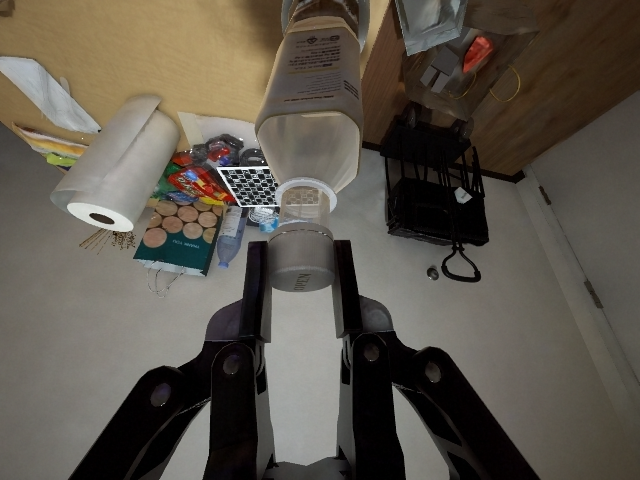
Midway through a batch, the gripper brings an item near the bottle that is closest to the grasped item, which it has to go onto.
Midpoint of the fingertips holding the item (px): (301, 249)
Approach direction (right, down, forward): [0.06, -0.89, 0.44]
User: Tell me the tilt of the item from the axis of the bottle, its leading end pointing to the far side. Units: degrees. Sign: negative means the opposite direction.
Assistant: 5
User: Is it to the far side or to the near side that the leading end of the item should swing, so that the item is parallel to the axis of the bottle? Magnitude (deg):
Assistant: Near side, 5°
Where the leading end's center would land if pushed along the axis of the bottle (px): (302, 233)
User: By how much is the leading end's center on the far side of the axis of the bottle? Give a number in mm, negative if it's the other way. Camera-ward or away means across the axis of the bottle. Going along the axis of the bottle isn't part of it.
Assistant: 0.3
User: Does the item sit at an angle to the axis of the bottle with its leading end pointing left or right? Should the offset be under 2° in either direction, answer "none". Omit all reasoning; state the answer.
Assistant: Left
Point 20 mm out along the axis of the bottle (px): (297, 272)
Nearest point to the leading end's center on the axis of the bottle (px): (301, 240)
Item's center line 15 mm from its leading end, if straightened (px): (297, 270)
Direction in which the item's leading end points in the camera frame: [-0.06, -0.86, 0.51]
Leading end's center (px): (301, 240)
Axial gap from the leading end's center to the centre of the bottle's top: 3.7 mm
